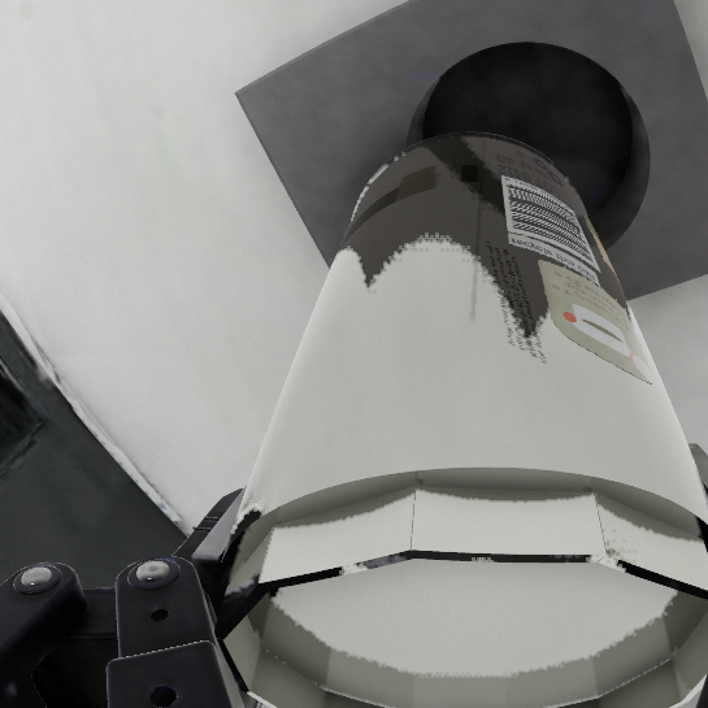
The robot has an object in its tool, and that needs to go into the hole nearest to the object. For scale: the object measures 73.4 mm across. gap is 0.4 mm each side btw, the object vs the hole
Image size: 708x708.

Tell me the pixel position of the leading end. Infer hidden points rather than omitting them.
(469, 250)
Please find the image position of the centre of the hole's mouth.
(527, 166)
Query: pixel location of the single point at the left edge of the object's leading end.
(349, 239)
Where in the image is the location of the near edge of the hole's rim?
(545, 43)
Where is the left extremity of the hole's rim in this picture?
(405, 150)
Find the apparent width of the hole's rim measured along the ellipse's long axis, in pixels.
245 px
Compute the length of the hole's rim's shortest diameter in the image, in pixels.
233 px
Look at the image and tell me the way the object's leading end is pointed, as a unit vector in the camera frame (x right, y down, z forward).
[0.01, -0.50, 0.87]
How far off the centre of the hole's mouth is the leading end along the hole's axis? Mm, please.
9 mm
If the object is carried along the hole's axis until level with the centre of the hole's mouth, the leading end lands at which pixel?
(472, 238)
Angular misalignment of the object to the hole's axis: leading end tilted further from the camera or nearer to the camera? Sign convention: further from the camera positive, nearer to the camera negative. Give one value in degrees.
-1
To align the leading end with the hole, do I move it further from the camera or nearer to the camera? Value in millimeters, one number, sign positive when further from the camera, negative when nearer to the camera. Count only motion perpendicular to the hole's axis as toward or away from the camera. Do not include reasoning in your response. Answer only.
-26
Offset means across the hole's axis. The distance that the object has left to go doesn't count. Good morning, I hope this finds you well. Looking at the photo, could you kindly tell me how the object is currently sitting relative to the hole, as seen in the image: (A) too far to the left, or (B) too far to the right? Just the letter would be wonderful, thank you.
A
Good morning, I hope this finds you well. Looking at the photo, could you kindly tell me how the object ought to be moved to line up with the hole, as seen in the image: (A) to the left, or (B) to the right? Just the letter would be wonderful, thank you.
B
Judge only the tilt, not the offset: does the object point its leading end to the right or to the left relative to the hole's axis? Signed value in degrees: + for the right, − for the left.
-6
